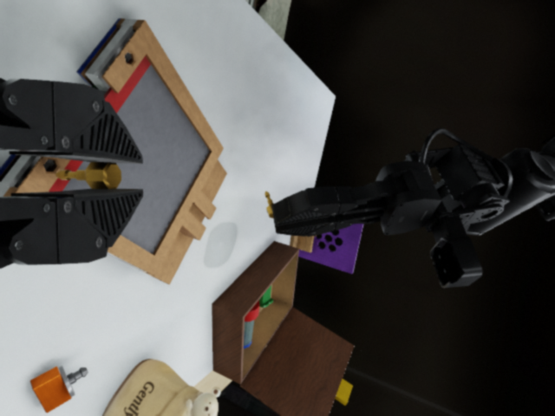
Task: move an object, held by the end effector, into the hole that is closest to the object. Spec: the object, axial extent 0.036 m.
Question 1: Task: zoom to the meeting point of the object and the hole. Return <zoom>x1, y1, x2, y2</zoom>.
<zoom>10, 130, 120, 240</zoom>
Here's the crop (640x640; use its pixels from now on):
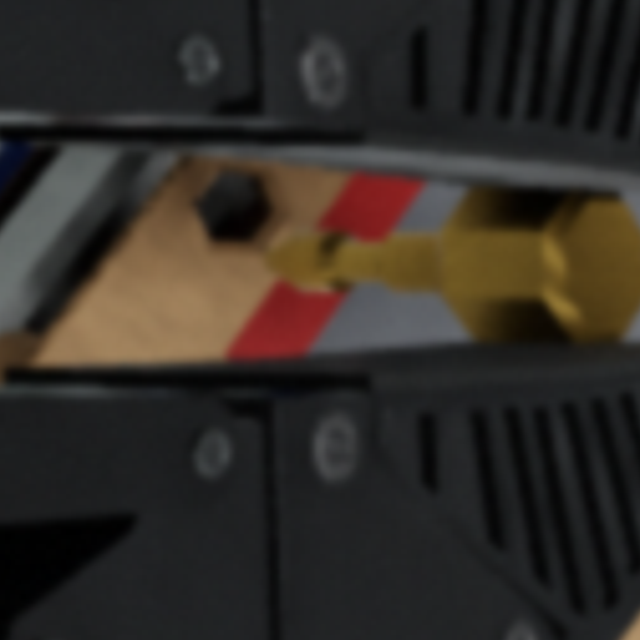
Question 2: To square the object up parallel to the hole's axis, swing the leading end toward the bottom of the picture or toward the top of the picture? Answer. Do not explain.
Up
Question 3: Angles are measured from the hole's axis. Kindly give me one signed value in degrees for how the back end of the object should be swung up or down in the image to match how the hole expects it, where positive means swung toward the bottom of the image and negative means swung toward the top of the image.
+14°
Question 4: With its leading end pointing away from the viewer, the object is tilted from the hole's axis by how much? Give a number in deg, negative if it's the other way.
-10
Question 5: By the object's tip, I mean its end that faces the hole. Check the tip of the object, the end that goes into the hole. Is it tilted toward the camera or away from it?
Toward the camera
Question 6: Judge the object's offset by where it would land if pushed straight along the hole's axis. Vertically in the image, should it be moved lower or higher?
Higher
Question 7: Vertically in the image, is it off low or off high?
Low
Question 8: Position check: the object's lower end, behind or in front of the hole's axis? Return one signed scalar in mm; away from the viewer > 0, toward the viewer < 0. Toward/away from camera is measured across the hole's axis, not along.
-0.7
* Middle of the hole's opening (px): (241, 209)
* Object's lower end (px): (271, 260)
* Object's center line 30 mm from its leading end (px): (546, 265)
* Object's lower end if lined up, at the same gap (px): (292, 225)
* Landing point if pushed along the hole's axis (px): (220, 243)
